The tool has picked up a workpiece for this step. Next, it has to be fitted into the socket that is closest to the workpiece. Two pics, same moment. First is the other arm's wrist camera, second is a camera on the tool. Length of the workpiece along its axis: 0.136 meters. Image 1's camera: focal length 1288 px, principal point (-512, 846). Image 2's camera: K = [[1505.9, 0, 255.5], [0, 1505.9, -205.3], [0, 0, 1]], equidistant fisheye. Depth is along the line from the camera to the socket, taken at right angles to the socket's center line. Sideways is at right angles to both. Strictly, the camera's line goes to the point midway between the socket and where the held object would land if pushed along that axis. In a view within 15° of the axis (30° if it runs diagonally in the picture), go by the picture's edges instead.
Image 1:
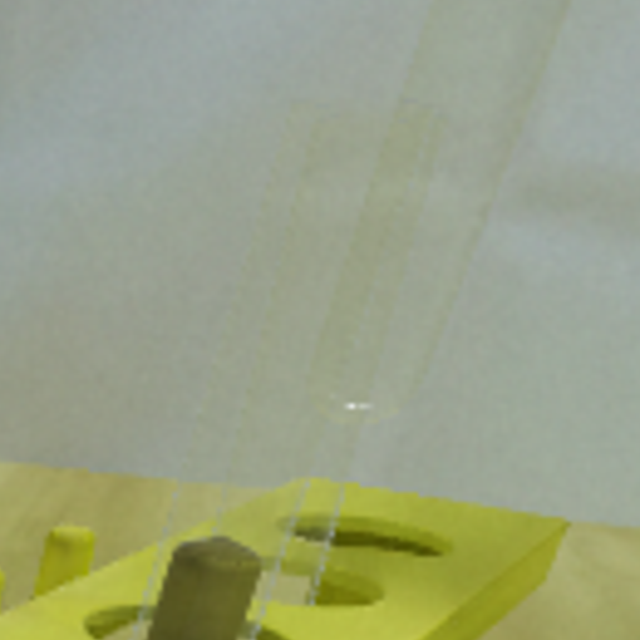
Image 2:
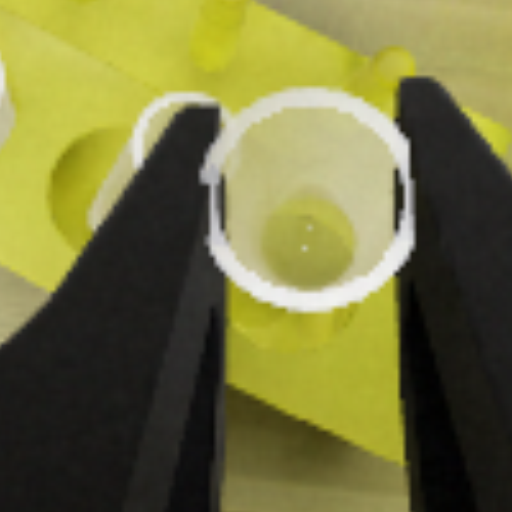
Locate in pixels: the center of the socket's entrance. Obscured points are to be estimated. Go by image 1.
(362, 533)
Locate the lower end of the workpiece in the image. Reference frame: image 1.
(347, 423)
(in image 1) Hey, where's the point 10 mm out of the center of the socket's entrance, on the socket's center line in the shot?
(385, 465)
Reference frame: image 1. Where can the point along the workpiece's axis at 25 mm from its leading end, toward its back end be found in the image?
(415, 235)
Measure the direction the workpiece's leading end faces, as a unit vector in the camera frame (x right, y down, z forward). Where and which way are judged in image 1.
[0.03, 0.81, 0.58]
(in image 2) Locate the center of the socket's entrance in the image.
(291, 284)
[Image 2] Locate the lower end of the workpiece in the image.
(308, 243)
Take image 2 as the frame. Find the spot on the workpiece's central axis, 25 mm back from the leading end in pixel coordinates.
(308, 239)
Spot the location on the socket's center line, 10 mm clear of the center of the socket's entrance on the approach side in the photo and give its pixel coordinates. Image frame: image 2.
(298, 283)
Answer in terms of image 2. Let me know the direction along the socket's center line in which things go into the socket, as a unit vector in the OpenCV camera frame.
[-0.08, 0.32, 0.94]
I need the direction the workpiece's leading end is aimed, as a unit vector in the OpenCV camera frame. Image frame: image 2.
[0.03, 0.31, 0.95]
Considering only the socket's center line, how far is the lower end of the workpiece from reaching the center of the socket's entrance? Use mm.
15.2 mm
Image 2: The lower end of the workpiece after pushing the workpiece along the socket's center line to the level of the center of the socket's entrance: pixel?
(297, 246)
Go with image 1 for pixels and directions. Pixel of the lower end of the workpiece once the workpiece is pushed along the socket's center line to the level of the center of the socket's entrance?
(313, 528)
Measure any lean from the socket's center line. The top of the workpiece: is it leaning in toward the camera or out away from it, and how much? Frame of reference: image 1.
In toward the camera, 6 degrees
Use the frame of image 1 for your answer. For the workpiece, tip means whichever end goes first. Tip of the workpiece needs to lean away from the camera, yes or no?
No
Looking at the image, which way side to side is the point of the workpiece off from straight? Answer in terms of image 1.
Left
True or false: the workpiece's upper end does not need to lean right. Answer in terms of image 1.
true
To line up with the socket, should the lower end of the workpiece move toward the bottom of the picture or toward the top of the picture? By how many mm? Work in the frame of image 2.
Down, 6.2 mm
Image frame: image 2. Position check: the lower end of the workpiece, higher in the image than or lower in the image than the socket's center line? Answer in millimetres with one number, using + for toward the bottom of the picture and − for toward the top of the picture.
-6.2
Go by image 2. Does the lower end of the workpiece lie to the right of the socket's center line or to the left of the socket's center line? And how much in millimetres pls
Right, 1.0 mm
